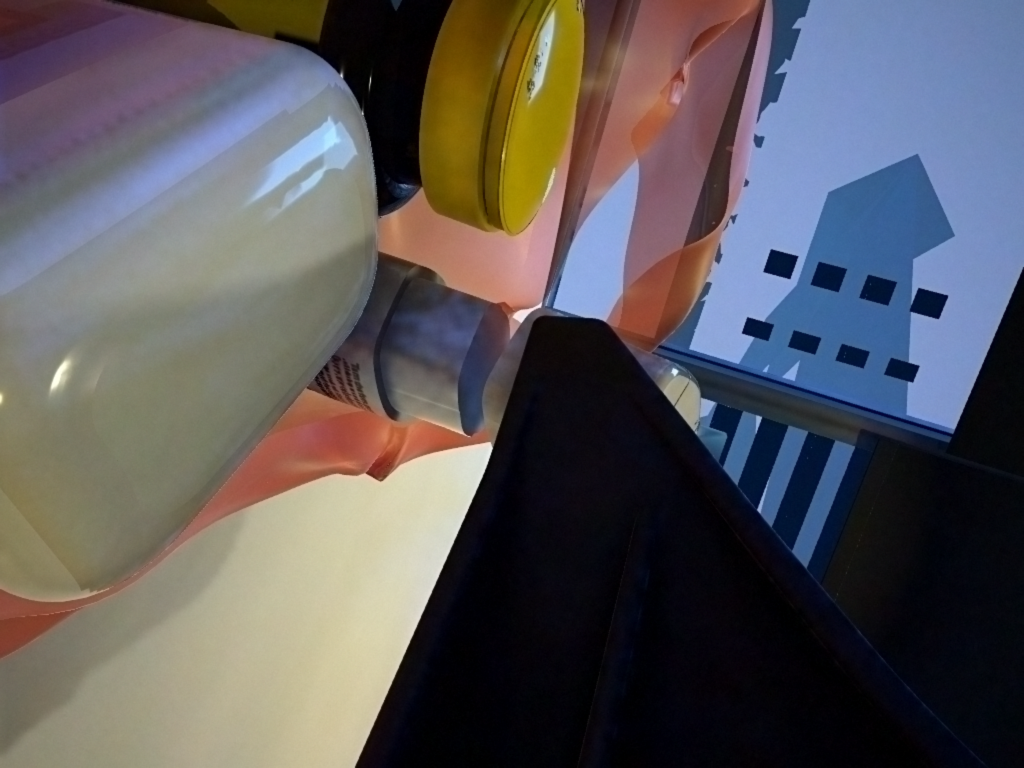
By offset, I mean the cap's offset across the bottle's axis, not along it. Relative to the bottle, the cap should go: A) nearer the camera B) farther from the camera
B

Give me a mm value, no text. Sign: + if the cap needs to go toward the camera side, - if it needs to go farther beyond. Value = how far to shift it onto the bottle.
-2.0

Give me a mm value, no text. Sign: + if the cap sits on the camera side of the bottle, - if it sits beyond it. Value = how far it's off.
2.0

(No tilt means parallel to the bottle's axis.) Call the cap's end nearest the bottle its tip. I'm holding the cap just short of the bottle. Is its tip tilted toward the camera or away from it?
Away from the camera.

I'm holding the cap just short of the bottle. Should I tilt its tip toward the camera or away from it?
Toward the camera.

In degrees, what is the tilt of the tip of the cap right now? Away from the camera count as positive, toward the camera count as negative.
+17°

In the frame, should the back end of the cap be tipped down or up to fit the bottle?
up
